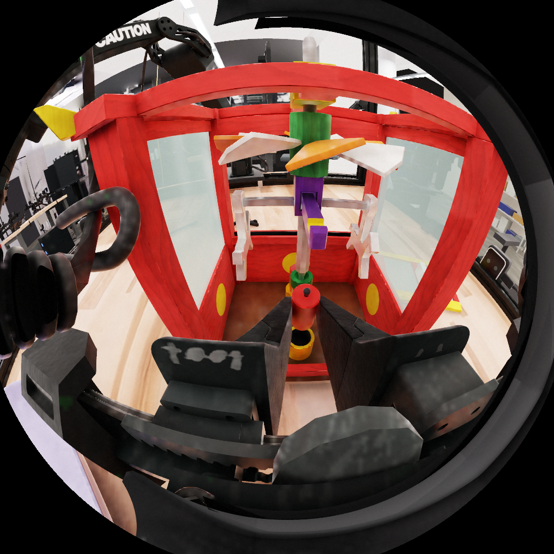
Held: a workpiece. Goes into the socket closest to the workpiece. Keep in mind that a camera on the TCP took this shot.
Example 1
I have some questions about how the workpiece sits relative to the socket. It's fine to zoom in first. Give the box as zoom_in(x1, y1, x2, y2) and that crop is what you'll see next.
zoom_in(230, 240, 360, 370)
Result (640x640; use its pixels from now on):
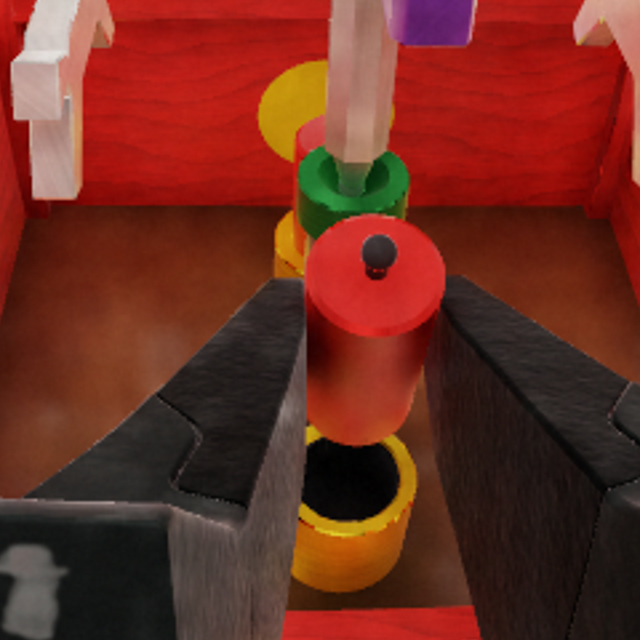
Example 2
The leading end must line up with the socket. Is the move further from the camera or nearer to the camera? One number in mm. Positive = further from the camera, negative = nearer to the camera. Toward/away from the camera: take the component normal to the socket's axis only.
0.2
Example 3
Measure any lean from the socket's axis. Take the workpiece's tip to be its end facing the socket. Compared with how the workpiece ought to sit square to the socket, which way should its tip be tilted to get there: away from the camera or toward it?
Toward it
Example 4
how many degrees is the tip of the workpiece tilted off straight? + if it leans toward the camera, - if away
-14°
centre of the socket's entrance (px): (346, 474)
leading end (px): (356, 395)
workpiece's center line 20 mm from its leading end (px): (367, 325)
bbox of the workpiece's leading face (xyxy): [300, 346, 410, 447]
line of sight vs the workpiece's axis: 23°
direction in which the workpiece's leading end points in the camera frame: [0.04, 0.57, 0.82]
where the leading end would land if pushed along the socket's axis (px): (345, 475)
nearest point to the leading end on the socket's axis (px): (356, 394)
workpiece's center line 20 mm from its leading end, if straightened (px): (368, 288)
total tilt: 14°
